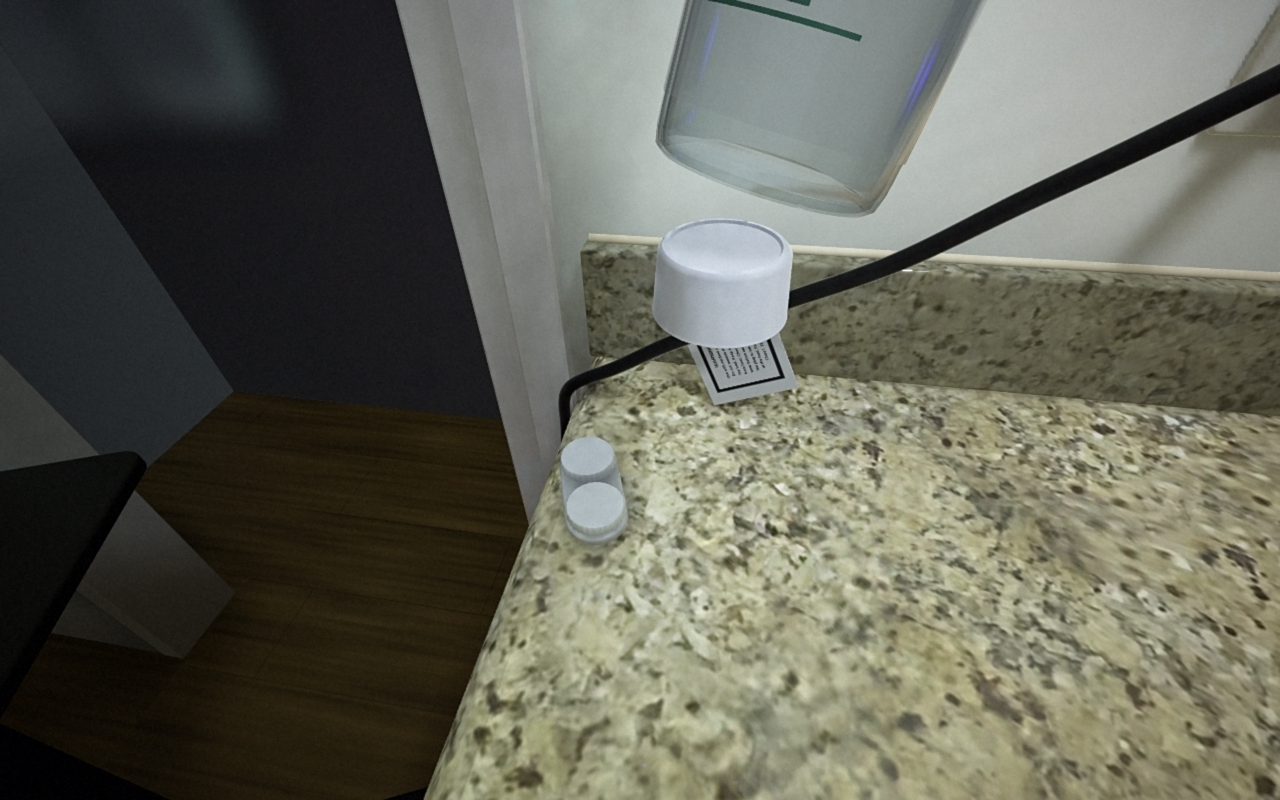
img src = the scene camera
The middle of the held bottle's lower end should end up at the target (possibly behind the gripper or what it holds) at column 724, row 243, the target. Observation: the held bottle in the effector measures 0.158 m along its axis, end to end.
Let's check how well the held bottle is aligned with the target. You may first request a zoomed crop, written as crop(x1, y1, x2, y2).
crop(510, 0, 970, 460)
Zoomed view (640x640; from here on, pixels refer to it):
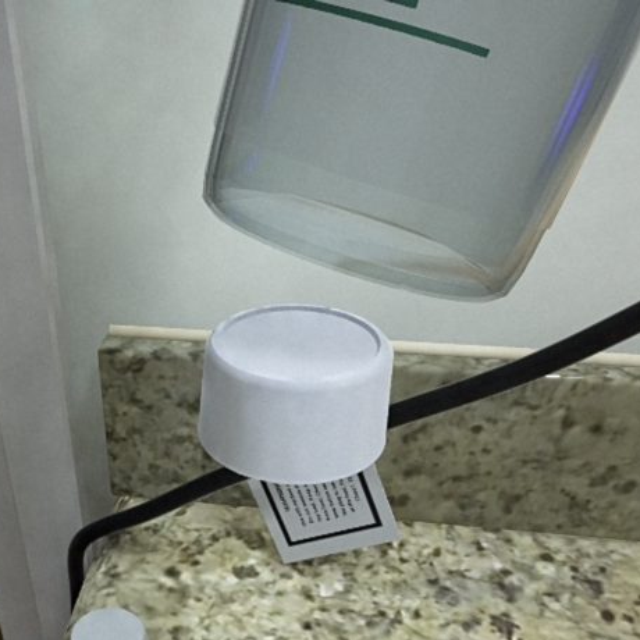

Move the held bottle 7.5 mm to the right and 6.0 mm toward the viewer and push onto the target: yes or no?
No. That move goes the wrong way. Swing the held bottle's top 13.6° to the left and 10.2° toward the viewer, pivoting on its lower end. Move the held bottle 7.5 mm to the left and 6.0 mm toward the viewer. Then guide it straight on.
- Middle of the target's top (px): (299, 338)
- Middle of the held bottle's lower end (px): (351, 248)
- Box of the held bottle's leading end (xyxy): [200, 198, 505, 307]
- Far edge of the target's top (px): (304, 301)
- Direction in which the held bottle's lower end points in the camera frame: [-0.25, 0.81, 0.54]
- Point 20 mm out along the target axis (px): (309, 223)
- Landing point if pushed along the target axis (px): (341, 327)
